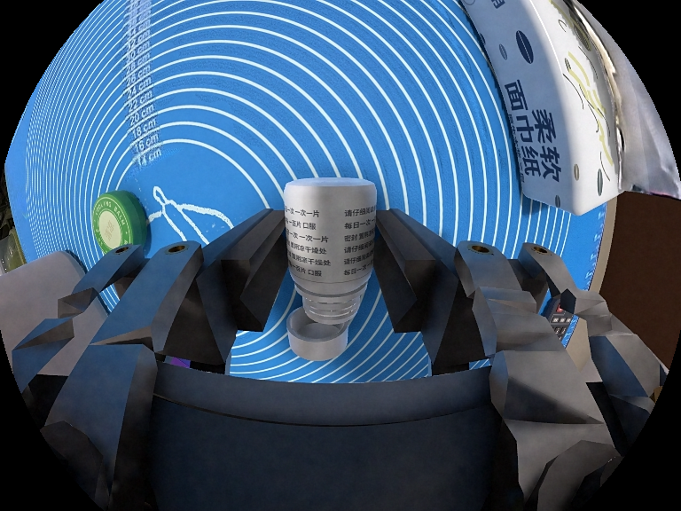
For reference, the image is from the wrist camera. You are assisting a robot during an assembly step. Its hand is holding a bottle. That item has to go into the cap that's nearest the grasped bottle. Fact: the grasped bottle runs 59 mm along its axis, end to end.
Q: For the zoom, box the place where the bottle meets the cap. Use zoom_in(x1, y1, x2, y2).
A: zoom_in(140, 170, 400, 430)
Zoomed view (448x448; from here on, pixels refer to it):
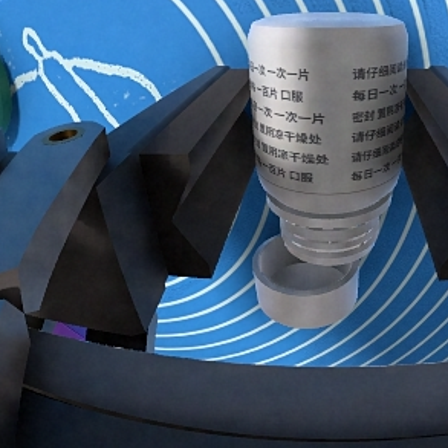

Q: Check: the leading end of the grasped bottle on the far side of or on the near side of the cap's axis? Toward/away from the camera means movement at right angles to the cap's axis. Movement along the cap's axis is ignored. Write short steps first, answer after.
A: Leading end at [329, 238], cap at [305, 258]
Gap along the axis ≈ 10.1 mm
Pushed straight in, it lands at [330, 266]
Its miss has a component of 8.6 px to the near side
Scale that way ≈ 2.14 px/mm
Offset = 8.6 / 2.14 = 4.0 mm
Answer: near side
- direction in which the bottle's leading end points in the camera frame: [-0.01, 0.93, 0.38]
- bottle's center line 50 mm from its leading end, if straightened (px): [328, 54]
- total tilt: 1°
